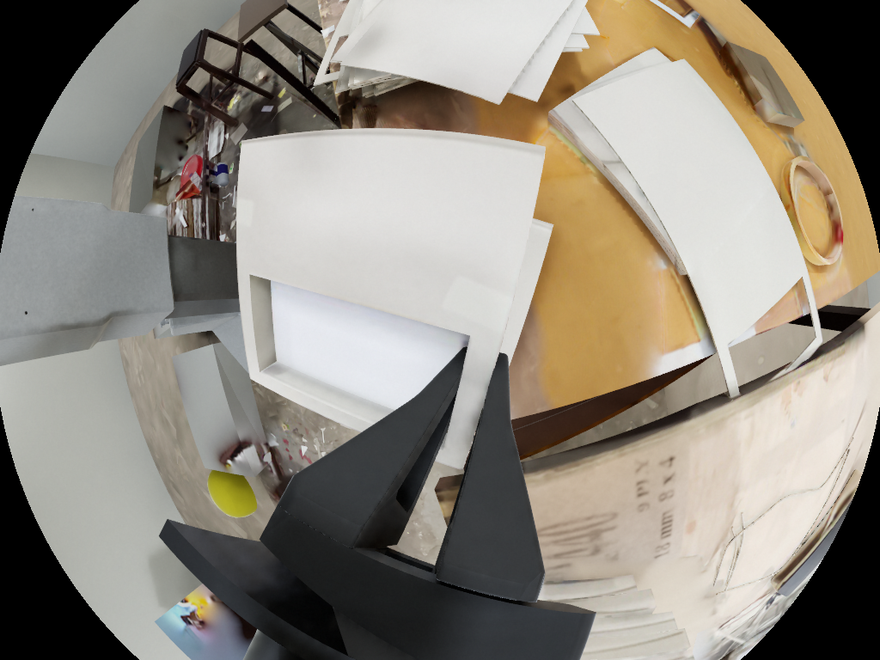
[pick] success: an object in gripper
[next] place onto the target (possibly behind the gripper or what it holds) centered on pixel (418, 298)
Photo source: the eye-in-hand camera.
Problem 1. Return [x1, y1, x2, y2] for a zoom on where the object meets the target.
[160, 20, 640, 500]
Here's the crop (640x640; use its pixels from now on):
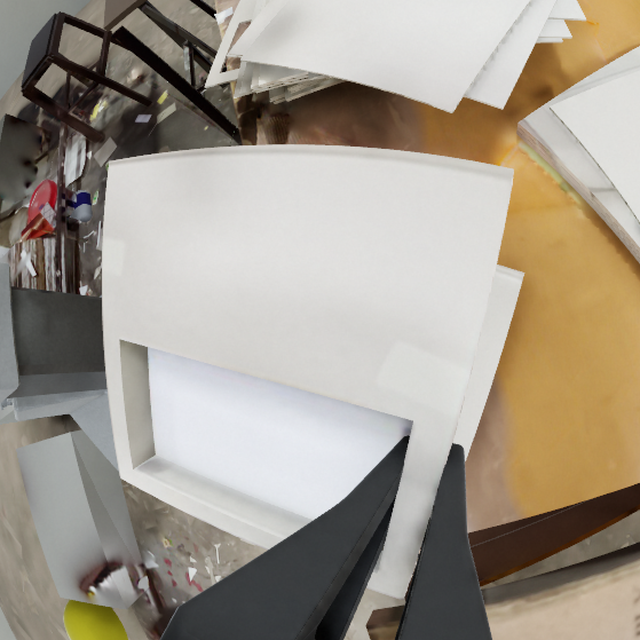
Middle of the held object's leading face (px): (270, 355)
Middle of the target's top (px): (345, 371)
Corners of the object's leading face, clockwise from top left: (149, 165), (512, 185), (416, 562), (150, 458)
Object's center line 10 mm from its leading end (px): (252, 363)
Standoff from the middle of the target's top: 51.5 mm
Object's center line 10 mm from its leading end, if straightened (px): (253, 354)
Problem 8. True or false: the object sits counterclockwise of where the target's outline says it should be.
True.
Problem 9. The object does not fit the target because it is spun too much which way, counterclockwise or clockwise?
counterclockwise
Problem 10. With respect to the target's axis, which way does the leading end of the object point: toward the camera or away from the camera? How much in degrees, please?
3.7 degrees toward
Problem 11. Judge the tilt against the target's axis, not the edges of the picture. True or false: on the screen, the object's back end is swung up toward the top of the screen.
False
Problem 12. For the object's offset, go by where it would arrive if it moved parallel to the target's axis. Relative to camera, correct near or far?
Near
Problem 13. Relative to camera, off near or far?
Far
